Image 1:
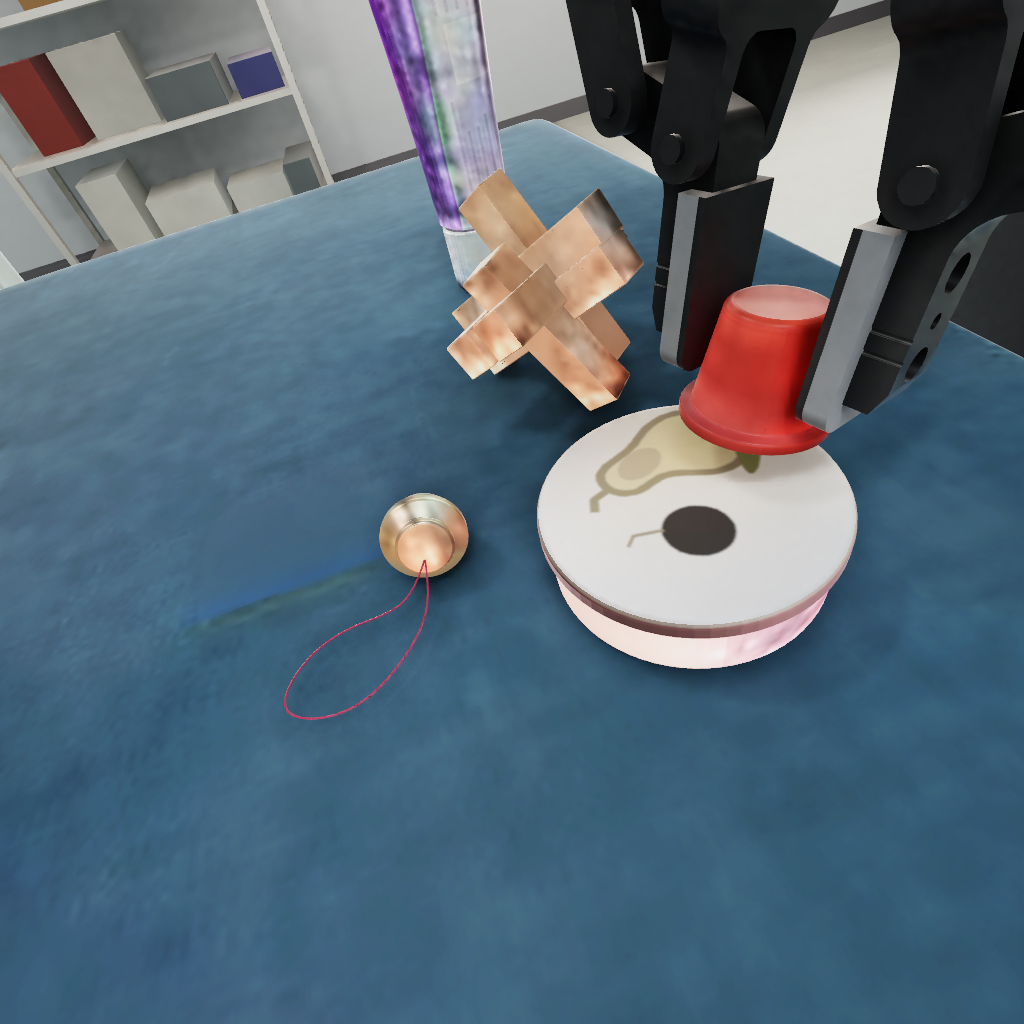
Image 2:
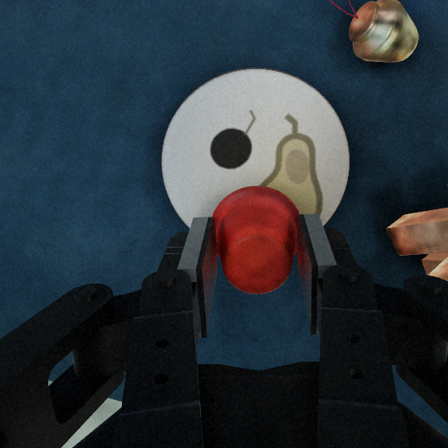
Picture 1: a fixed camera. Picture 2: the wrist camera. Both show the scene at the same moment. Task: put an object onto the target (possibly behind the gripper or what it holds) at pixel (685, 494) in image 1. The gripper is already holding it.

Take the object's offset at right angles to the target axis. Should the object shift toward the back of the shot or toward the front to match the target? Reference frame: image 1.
Toward the front

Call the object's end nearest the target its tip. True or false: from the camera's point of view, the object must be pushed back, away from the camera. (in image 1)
False

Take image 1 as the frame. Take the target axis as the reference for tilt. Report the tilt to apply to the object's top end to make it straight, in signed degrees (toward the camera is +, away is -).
+7°

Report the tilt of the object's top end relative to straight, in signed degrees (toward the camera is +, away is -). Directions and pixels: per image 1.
-7°

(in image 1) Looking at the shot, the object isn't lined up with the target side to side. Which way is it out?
Right

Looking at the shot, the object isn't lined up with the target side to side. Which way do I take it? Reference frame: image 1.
Left

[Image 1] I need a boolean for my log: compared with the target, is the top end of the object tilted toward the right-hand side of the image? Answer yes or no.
yes

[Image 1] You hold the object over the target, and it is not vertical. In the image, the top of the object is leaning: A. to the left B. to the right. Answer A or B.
B
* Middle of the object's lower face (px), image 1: (752, 413)
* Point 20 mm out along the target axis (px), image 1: (687, 428)
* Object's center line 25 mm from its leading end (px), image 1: (779, 309)
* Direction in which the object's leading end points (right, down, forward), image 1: [0.05, 0.75, 0.66]
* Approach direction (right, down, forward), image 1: [0.19, 0.68, 0.71]
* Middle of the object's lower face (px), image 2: (256, 229)
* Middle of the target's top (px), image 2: (255, 165)
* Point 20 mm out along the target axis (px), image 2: (257, 173)
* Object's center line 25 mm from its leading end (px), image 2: (257, 263)
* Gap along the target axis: 10.5 mm
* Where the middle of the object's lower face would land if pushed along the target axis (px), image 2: (255, 221)
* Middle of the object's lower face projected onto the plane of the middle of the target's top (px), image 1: (748, 447)

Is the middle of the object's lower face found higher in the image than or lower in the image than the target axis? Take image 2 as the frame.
Lower

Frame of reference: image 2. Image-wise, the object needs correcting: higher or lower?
Higher

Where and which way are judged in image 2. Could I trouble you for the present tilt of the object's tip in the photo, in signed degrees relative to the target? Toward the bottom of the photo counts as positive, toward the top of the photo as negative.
-9°

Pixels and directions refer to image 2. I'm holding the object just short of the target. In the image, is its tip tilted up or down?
Up
